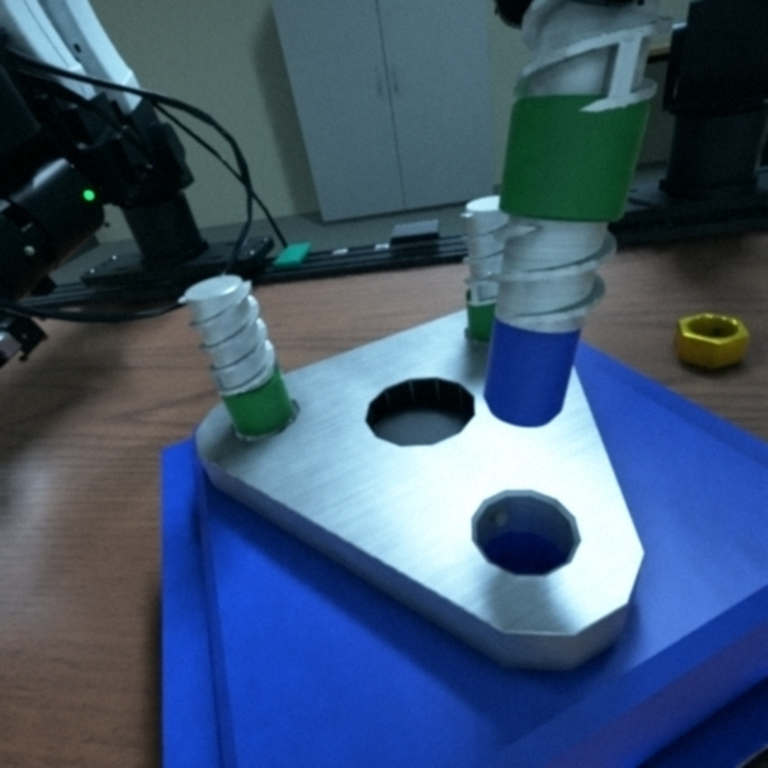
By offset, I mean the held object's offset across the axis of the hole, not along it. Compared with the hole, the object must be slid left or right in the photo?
Right
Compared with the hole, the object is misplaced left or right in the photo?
Left
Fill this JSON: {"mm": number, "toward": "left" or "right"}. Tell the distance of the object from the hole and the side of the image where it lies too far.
{"mm": 0.8, "toward": "left"}
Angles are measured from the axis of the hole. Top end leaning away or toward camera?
away
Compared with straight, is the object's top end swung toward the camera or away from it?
The top end is swung away from the camera.
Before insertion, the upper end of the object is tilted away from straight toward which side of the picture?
Right
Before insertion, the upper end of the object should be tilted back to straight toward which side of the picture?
Left
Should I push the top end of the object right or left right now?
Left
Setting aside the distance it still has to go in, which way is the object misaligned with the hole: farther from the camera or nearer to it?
Farther
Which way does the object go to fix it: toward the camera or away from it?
Toward the camera, 8.7 mm.
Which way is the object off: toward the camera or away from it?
Away from the camera, 8.7 mm.
